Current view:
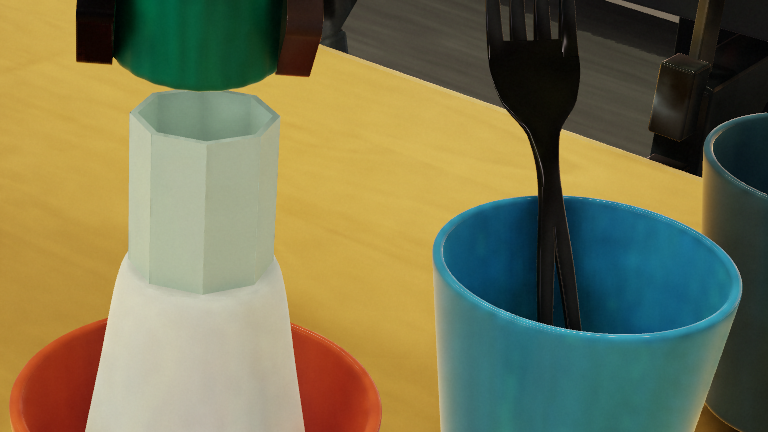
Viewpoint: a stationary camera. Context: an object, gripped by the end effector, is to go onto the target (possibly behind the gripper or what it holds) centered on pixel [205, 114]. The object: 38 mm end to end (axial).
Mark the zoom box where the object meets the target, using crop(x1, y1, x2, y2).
crop(40, 0, 370, 330)
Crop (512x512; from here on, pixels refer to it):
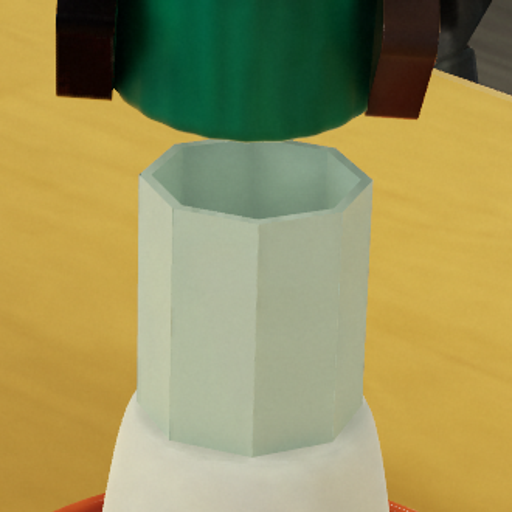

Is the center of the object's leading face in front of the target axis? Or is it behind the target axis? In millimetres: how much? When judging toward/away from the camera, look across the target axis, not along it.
Behind, 5.3 mm

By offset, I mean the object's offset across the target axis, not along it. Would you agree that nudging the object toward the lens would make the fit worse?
No

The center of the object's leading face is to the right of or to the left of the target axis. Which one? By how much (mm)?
Left, 1.8 mm

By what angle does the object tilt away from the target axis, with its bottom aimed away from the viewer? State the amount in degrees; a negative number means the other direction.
8
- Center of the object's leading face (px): [245, 80]
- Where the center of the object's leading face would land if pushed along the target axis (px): [242, 160]
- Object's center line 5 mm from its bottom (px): [246, 44]
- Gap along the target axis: 10.8 mm
